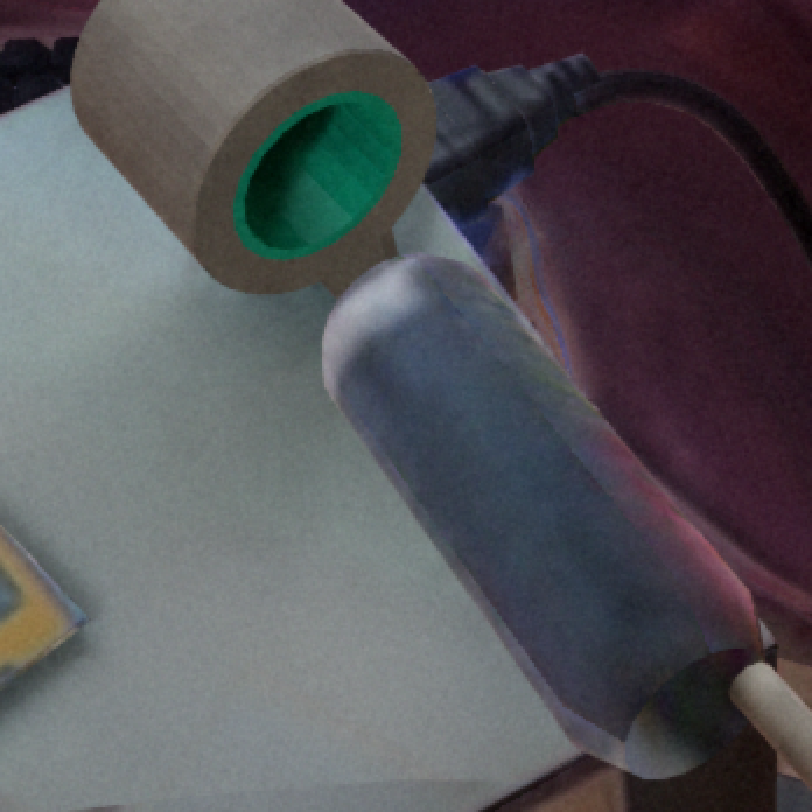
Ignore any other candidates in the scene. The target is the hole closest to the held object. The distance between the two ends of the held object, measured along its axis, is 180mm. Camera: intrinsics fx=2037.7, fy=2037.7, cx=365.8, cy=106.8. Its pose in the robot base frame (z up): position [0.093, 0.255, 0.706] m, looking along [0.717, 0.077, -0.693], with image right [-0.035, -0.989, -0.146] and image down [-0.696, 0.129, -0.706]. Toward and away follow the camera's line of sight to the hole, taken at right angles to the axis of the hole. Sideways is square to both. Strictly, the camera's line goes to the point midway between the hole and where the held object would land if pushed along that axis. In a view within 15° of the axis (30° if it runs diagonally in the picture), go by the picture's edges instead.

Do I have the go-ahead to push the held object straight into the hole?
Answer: No. Tilt the held object's back end 3.3° right and 7.1° to the far side, pivoting on its leading end. Move the held object 6 mm right and 14 mm to the far side. Then slide it straight in.
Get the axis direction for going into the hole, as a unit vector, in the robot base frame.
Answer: [0.85, 0.53, 0.00]
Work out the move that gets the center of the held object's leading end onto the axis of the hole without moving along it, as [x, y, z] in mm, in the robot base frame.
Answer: [5.4, -8.7, -11.3]
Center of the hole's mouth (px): (319, 177)
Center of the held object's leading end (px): (389, 313)
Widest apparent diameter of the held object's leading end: 161 px
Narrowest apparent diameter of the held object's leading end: 107 px
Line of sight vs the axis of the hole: 50.0°
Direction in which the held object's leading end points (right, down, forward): [-0.46, -0.50, 0.74]
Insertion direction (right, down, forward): [-0.56, -0.52, 0.65]
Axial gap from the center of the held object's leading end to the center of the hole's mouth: 34 mm
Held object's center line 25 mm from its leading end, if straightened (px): (520, 450)
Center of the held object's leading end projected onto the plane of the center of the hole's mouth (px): (237, 155)
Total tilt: 7.8°
